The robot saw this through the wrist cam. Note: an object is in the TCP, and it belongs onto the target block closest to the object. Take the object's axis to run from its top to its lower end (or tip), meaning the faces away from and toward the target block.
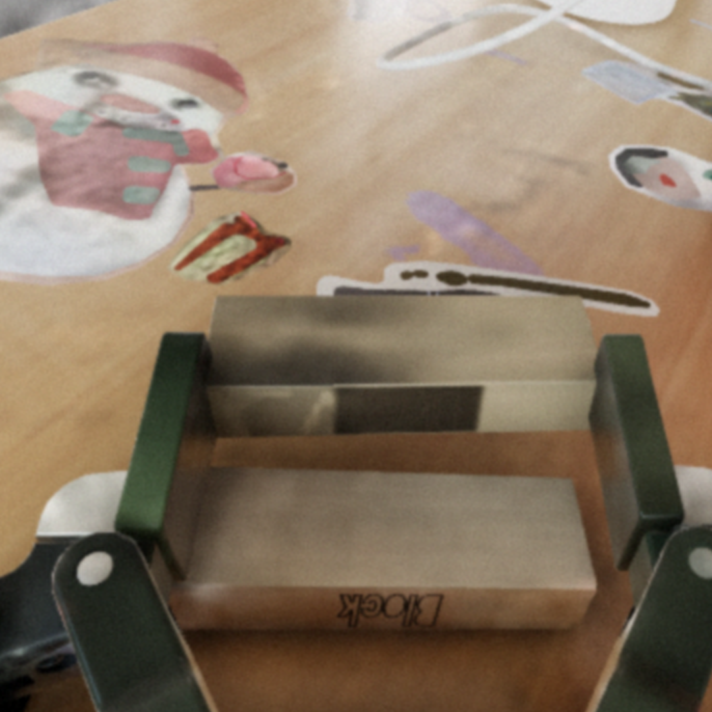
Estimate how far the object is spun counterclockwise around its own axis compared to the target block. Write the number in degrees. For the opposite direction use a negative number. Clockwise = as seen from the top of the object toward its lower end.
+1
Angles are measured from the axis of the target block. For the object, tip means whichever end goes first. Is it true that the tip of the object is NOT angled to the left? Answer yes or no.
yes
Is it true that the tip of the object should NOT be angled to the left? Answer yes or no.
no
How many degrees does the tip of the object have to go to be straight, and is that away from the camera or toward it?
2°, toward the camera
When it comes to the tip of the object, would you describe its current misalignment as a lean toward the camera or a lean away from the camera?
Away
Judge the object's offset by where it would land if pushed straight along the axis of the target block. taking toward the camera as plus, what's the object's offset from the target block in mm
-28.3 mm
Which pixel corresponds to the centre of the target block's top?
(389, 525)
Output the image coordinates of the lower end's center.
(403, 388)
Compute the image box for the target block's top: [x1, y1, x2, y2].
[161, 462, 600, 591]
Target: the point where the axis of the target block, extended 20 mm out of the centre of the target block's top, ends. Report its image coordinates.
(404, 456)
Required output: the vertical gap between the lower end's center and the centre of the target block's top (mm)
6.2 mm
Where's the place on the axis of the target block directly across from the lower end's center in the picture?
(393, 505)
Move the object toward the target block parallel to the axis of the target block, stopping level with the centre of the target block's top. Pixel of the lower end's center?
(399, 408)
